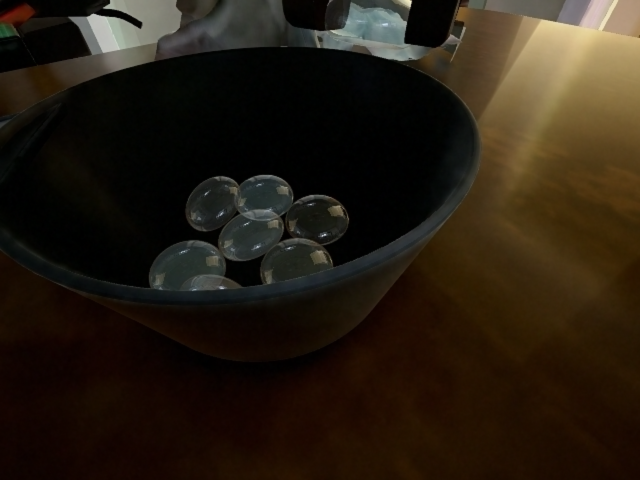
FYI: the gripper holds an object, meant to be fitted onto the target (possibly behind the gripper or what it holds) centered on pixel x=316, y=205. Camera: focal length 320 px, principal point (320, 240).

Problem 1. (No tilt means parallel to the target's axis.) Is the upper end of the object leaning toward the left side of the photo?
No
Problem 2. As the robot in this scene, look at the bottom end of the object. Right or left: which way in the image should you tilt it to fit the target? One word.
right
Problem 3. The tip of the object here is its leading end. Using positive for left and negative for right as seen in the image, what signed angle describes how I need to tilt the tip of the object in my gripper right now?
-7°
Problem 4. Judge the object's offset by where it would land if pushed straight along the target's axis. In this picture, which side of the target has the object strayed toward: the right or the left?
It has strayed toward the right.
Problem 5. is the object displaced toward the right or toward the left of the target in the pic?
toward the right
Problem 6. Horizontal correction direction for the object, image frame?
left
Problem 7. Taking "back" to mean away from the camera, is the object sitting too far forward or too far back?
too far back
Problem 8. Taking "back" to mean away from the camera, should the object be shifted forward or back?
forward
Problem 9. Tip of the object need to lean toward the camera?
No
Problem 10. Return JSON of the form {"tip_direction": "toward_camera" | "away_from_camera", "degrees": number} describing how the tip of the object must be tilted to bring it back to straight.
{"tip_direction": "away_from_camera", "degrees": 10}
